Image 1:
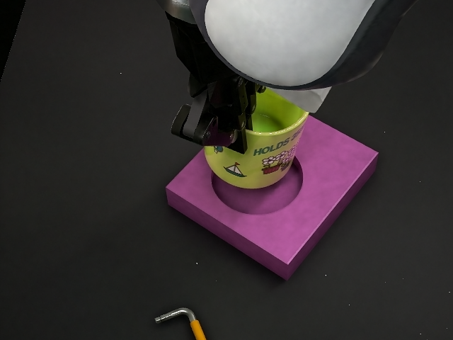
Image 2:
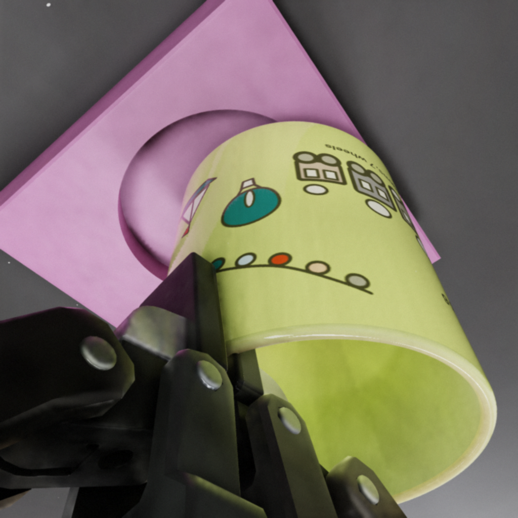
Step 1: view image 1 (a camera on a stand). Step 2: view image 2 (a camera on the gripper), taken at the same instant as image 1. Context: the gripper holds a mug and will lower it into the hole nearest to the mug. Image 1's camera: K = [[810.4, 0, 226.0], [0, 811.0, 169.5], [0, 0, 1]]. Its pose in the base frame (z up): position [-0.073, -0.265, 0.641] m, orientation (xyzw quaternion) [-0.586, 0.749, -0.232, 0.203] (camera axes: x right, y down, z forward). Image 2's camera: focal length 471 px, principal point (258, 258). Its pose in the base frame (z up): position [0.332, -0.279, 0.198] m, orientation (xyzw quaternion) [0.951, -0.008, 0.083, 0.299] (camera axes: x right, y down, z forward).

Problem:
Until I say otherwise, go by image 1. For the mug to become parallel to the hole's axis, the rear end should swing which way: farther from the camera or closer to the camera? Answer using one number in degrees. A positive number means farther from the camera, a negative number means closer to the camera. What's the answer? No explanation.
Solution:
7
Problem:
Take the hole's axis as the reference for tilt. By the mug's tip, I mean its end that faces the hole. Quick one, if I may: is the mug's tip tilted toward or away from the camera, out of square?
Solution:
Away
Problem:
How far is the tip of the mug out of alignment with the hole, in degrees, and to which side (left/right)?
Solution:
7 degrees, left
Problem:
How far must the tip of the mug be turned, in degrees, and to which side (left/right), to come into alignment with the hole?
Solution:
7 degrees, right
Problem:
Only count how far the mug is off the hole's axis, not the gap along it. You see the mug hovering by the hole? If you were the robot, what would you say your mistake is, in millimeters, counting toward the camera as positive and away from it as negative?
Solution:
-22.6 mm
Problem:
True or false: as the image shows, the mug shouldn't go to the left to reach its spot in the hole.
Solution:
True
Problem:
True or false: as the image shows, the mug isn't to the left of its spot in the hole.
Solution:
False
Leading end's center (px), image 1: (248, 149)
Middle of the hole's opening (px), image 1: (257, 175)
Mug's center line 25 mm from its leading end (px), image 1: (251, 135)
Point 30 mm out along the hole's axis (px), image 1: (256, 156)
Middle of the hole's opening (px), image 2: (226, 213)
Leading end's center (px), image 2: (288, 219)
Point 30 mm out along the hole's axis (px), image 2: (235, 254)
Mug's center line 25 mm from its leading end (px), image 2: (292, 260)
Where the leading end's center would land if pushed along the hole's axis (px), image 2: (283, 207)
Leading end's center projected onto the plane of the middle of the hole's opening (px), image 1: (248, 156)
